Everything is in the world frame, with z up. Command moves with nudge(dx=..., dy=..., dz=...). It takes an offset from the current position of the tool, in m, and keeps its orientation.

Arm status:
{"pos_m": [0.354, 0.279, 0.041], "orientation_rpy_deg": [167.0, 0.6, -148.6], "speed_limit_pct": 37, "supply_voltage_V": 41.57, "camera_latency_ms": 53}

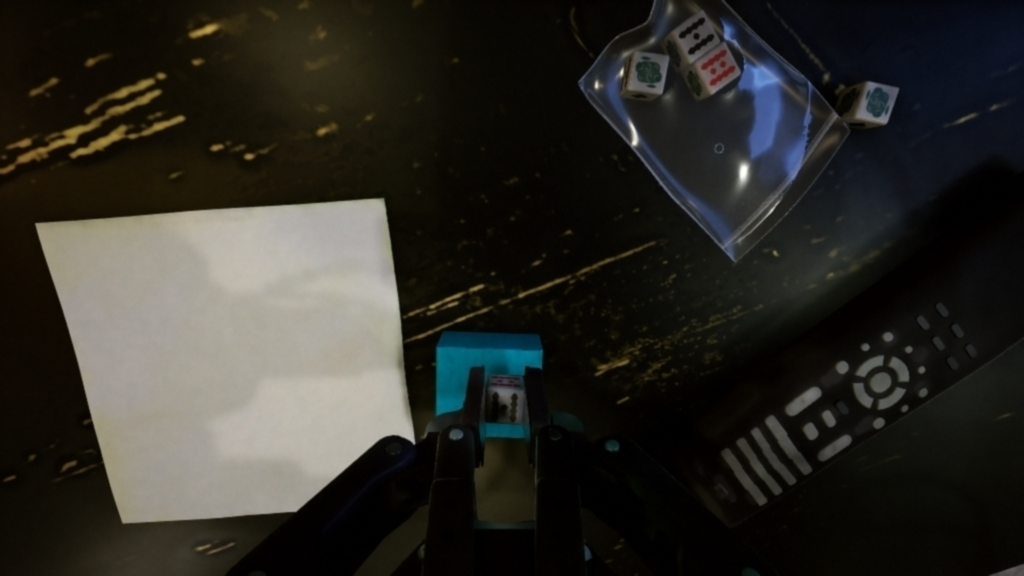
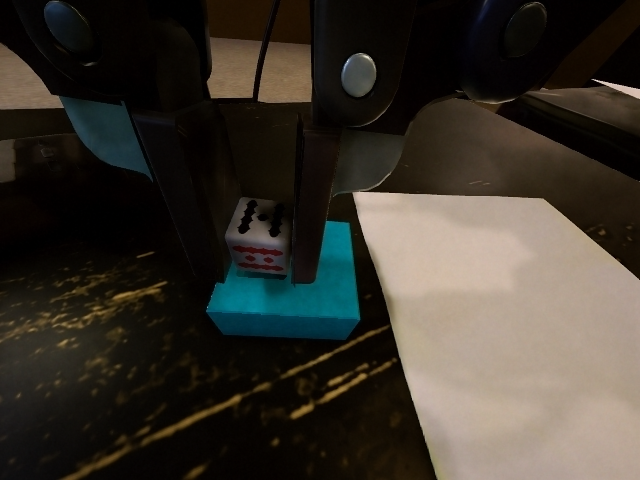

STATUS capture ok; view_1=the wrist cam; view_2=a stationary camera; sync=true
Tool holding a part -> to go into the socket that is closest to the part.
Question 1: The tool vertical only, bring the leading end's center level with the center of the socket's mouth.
nudge(dx=0.000, dy=0.000, dz=-0.012)
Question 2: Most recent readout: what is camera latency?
53 ms
